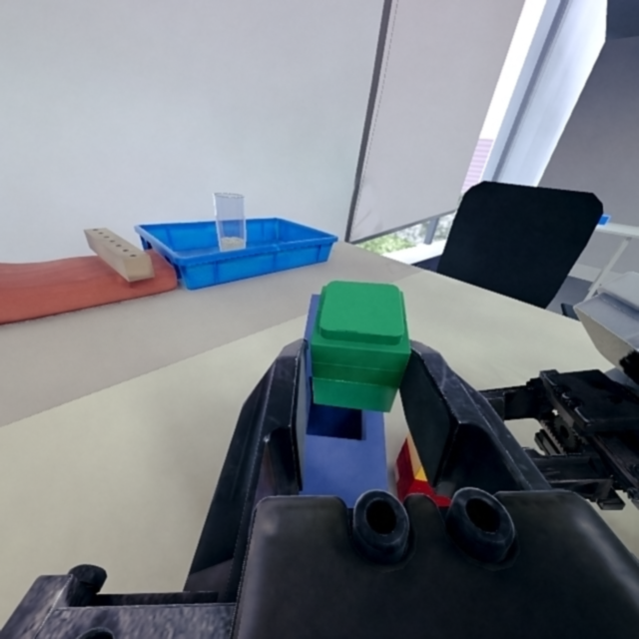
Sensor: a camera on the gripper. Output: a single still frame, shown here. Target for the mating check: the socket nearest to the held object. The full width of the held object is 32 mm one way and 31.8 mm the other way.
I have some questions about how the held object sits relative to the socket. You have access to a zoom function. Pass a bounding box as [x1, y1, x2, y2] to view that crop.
[260, 250, 480, 470]
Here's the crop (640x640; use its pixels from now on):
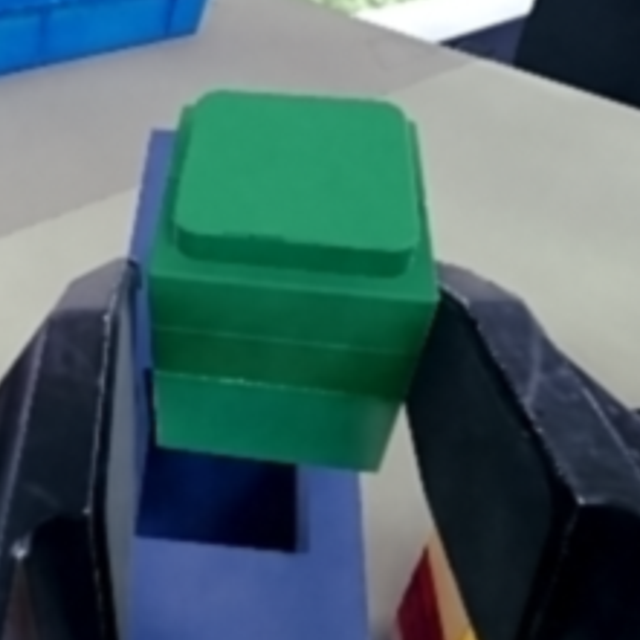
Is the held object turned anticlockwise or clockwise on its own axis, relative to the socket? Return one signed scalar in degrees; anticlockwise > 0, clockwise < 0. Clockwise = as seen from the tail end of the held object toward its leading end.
-2
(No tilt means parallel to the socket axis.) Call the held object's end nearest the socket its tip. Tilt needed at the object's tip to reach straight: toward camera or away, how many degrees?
Away, 4°
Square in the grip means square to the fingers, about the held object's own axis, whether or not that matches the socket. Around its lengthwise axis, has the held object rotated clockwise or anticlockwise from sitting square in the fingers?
clockwise
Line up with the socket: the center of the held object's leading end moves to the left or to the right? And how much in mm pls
8 mm left
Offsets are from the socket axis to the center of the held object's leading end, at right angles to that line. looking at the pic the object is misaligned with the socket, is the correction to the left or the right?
to the left
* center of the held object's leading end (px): (272, 367)
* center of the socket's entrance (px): (219, 452)
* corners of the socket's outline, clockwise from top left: (142, 367), (308, 380), (309, 554), (117, 535)
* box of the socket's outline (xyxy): [117, 367, 309, 554]
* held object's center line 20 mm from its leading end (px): (282, 285)
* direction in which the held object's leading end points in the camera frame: [0.02, 0.72, 0.69]
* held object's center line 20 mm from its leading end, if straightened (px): (282, 293)
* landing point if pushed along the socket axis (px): (262, 450)
